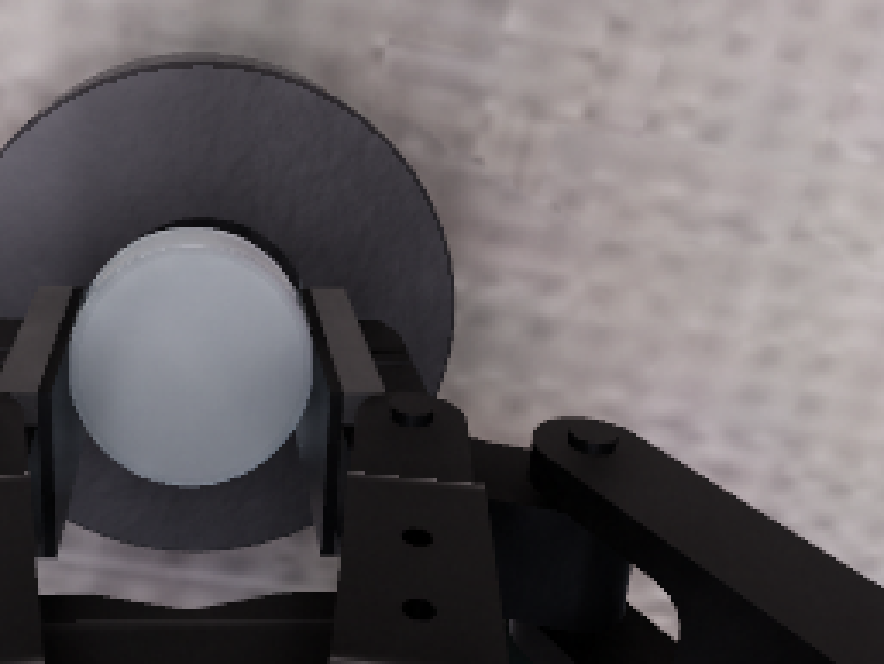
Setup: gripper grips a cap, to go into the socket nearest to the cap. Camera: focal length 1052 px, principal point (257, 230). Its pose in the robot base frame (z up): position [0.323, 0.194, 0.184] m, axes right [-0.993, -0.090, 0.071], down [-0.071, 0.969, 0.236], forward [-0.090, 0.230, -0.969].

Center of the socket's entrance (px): (201, 321)
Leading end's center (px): (191, 340)
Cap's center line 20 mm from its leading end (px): (191, 364)
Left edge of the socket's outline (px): (94, 327)
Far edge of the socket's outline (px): (206, 421)
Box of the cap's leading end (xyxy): [76, 226, 305, 453]
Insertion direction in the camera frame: [-0.07, -0.24, 0.97]
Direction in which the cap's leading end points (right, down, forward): [-0.06, -0.05, 1.00]
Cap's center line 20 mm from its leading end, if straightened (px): (193, 392)
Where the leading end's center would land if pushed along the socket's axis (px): (191, 310)
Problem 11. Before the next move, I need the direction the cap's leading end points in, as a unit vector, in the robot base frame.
[-0.03, 0.19, -0.98]
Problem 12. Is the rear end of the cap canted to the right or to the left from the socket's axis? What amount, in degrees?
Left, 0.2 degrees
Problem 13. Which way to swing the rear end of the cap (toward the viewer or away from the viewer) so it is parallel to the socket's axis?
Away
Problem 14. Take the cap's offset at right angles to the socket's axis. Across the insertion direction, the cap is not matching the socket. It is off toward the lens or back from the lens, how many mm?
Toward the lens, 2.1 mm.
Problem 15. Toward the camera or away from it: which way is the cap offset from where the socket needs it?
Toward
